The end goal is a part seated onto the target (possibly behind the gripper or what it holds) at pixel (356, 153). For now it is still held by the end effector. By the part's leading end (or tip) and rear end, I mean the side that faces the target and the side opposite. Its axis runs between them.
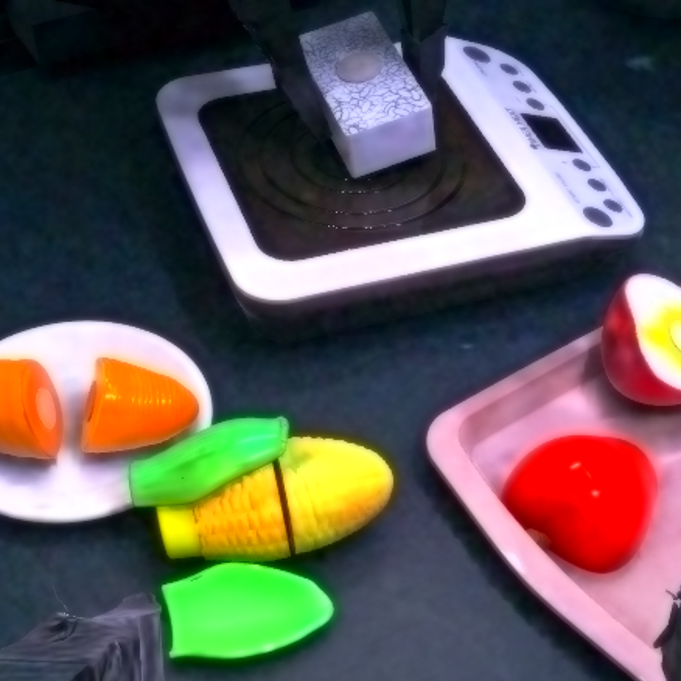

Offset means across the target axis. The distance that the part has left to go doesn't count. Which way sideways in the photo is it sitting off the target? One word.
right
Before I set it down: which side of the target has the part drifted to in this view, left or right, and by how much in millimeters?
Right, 3.2 millimeters
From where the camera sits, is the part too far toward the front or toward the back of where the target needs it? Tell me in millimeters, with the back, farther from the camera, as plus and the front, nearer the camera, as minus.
+19.0 mm
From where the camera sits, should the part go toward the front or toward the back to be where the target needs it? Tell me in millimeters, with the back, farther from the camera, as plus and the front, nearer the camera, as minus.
-19.0 mm
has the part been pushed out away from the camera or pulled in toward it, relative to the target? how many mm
pushed out away from the camera, 19.0 mm
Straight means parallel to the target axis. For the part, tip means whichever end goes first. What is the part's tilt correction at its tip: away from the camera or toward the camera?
The tip needs 5° toward the camera.
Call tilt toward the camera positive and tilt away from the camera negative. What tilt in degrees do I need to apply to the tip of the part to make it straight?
+5°
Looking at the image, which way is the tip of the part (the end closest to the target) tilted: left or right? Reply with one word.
right
